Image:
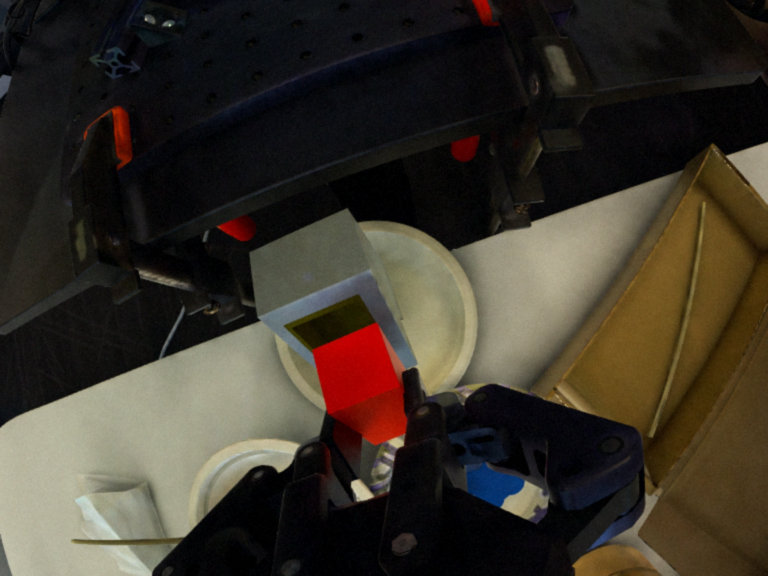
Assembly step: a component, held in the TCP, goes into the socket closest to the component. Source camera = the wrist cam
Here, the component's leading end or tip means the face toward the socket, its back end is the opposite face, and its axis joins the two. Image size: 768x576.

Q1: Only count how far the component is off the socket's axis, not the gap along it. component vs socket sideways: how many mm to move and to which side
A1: 5.8 mm, left
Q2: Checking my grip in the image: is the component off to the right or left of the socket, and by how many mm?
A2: Right, 5.8 mm
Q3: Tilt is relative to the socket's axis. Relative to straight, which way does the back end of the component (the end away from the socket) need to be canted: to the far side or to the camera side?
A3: Far side
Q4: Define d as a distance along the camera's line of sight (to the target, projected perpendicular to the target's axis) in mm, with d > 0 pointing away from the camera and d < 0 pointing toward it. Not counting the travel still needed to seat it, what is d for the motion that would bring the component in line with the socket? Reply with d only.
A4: 2.2
